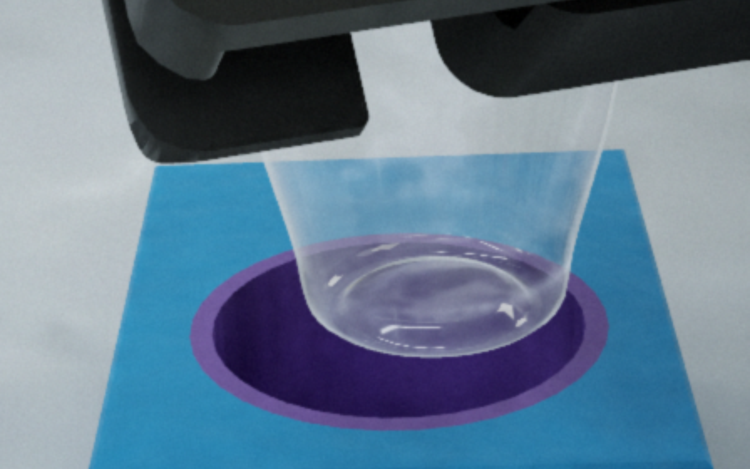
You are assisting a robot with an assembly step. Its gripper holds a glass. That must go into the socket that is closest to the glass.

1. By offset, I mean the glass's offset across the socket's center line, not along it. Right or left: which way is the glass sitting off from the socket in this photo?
right
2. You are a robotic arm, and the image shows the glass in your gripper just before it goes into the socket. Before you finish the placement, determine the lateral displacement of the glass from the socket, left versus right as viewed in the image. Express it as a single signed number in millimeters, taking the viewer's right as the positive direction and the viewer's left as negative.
+5.0 mm
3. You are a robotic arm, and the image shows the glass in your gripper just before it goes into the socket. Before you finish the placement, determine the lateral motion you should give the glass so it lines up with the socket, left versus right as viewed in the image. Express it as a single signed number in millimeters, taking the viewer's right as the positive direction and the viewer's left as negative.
-5.0 mm
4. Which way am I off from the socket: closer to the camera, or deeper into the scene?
Closer to the camera.
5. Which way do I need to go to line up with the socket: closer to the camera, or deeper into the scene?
Deeper into the scene.
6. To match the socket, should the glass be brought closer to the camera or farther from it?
Farther
